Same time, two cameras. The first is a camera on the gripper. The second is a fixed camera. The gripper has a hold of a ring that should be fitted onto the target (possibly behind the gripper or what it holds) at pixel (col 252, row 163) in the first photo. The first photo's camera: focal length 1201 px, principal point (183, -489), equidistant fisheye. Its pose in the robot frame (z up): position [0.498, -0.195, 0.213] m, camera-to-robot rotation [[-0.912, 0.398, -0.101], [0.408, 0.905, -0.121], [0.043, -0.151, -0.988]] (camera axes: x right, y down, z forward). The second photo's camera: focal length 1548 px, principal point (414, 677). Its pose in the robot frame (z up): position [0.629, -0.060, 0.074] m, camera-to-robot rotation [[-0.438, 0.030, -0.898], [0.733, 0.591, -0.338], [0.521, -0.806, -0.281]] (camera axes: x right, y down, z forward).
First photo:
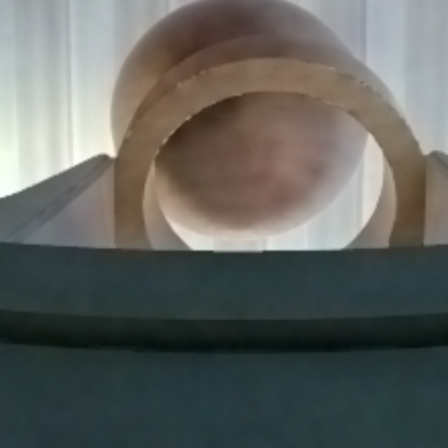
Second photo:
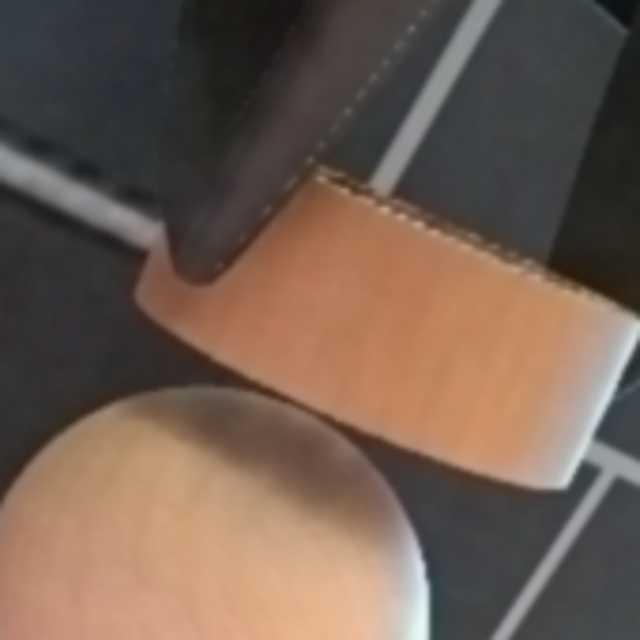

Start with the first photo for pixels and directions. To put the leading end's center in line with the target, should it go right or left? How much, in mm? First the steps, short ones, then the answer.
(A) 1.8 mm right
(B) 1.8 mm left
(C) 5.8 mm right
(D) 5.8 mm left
Leading end at (268, 172), target at (252, 163)
Gap along the axis ≈ 4.4 mm
Pushed straight on, it lands at (265, 161)
Its miss has a component of 13.0 px right
Scale that way ≈ 7.05 px/mm
Offset = 13.0 / 7.05 = 1.8 mm
Answer: B
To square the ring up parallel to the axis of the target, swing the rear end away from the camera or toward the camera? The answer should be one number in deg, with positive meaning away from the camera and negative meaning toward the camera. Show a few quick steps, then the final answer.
If it were straight, the ring would be seen about 24° from end-on
It's seen about 18° from end-on
Its rear end leans 24 - 18 = 6° toward the camera, so its leading end points away from the camera
Answer: 6
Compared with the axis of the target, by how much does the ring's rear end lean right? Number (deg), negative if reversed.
-4
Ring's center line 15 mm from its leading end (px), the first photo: (269, 206)
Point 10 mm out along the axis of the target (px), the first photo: (259, 190)
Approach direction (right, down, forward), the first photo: [-0.04, 0.15, 0.99]
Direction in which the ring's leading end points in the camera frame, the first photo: [0.06, 0.24, 0.97]
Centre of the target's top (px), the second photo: (316, 424)
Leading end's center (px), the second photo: (356, 387)
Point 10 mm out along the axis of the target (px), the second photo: (375, 325)
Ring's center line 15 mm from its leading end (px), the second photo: (424, 225)
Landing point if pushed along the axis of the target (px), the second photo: (331, 430)
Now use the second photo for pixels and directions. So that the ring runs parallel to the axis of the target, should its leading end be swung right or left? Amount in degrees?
Left, 8°
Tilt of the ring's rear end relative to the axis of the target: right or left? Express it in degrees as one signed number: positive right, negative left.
-8
